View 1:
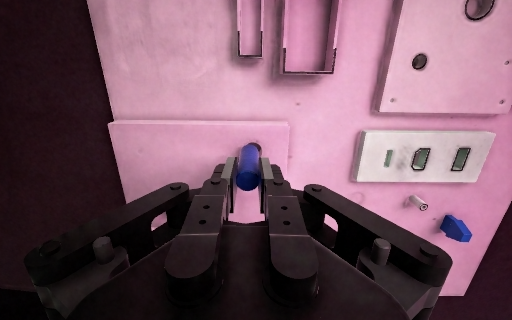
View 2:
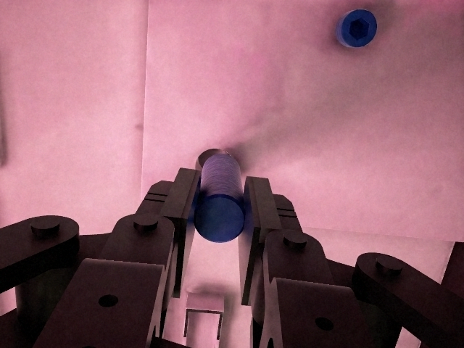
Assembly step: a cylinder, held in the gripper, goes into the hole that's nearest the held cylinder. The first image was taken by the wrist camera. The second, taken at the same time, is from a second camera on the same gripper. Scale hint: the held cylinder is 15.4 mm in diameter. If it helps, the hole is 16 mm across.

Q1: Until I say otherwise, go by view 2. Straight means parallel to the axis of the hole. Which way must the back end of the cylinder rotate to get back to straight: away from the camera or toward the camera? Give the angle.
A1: Away from the camera, 2°
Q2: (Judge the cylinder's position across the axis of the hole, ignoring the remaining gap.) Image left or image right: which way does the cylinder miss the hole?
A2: Image right
